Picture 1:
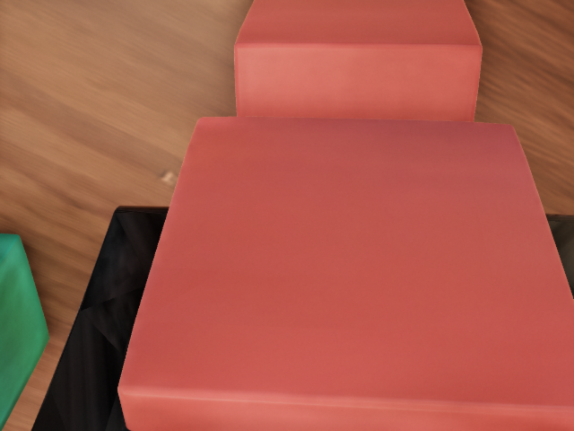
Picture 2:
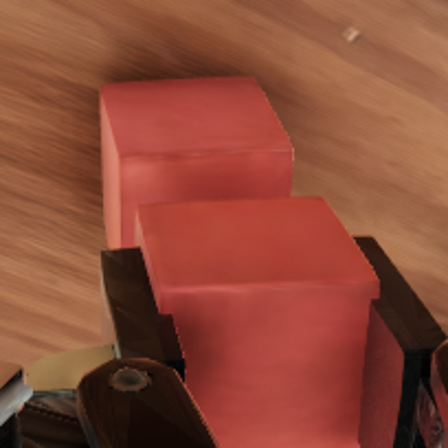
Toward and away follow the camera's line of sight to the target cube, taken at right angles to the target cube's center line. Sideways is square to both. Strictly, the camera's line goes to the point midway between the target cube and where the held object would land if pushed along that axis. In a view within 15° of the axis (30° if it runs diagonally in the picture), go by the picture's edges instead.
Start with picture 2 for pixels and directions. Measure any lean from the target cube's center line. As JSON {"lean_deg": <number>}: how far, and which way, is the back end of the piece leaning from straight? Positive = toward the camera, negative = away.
{"lean_deg": 8}
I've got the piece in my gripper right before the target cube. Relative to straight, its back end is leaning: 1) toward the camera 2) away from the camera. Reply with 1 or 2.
1
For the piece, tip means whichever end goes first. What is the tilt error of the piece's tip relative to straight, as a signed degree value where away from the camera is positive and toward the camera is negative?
+8°
